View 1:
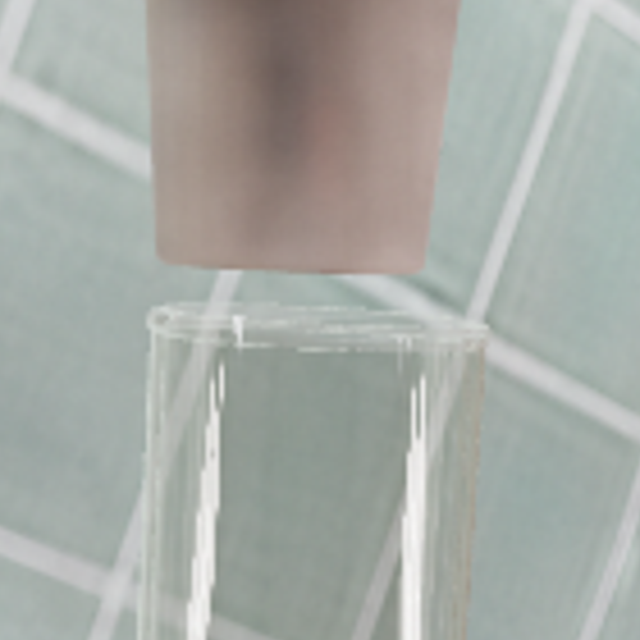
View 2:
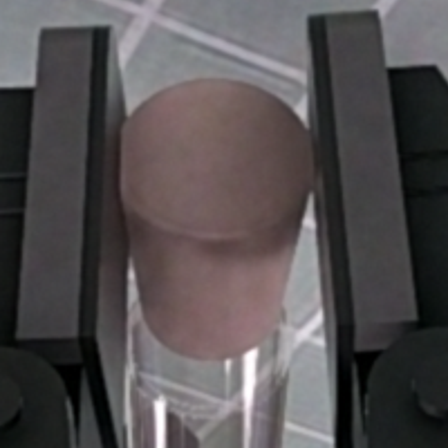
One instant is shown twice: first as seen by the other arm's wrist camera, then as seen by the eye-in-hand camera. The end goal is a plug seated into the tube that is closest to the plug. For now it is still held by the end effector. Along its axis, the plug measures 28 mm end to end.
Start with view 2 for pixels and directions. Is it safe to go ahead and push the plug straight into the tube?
Not yet. Shift the plug 2.8 mm nearer to the camera. Then slide it straight in.
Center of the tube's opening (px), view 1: (319, 316)
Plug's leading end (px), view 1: (289, 269)
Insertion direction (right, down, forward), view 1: [-0.05, 0.98, 0.18]
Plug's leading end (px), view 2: (210, 303)
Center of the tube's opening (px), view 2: (207, 336)
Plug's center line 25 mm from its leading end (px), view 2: (214, 169)
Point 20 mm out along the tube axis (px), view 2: (209, 238)
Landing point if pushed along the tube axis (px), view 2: (210, 314)
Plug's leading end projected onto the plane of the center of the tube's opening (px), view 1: (287, 313)
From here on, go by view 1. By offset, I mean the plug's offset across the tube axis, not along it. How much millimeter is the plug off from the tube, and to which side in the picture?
1.8 mm to the left
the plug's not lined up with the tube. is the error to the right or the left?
to the left
